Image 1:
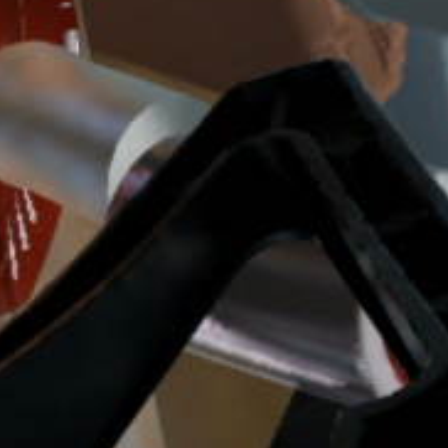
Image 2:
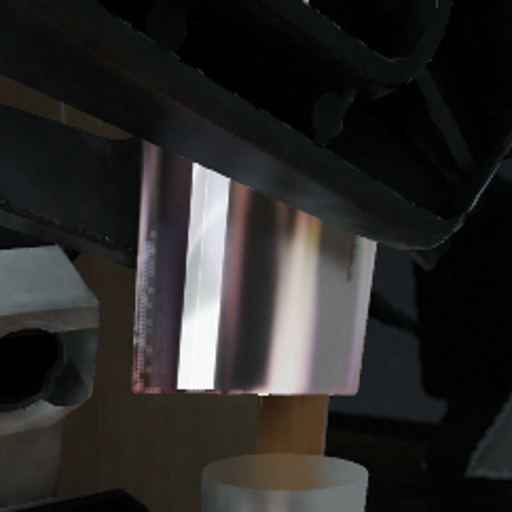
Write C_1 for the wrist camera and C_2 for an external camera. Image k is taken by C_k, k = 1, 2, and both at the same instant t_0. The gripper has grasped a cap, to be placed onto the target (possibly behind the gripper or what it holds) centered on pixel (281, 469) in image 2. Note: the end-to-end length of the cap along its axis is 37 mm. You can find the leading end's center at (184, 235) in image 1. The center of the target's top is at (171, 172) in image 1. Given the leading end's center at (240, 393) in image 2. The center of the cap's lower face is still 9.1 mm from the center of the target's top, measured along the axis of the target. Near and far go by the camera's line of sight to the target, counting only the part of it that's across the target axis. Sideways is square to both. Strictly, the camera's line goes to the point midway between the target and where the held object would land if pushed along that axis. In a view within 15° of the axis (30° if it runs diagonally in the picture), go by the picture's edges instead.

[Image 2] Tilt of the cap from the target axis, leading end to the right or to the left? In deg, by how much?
2° left
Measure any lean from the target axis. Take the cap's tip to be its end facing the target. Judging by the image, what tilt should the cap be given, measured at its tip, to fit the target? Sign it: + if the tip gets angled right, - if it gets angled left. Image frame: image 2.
2°
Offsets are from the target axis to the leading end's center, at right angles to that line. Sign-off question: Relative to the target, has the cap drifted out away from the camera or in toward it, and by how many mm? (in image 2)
In toward the camera, 4 mm
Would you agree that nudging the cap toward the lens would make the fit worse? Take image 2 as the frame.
Yes
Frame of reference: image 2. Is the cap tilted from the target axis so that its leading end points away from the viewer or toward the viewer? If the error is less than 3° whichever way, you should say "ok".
toward
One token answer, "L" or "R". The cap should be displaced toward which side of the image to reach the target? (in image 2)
R
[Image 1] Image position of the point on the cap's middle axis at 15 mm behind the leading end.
(280, 258)
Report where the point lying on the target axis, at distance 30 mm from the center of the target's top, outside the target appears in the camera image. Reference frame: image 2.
(302, 164)
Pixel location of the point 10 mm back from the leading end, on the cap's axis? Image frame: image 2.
(248, 291)
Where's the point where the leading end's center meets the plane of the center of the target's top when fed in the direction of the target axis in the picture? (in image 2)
(236, 478)
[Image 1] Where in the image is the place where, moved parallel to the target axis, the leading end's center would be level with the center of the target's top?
(135, 212)
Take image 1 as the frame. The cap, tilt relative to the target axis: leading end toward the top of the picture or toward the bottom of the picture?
down
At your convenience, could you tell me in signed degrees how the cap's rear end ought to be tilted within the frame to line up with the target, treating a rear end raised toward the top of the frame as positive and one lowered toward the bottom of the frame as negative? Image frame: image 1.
-8°
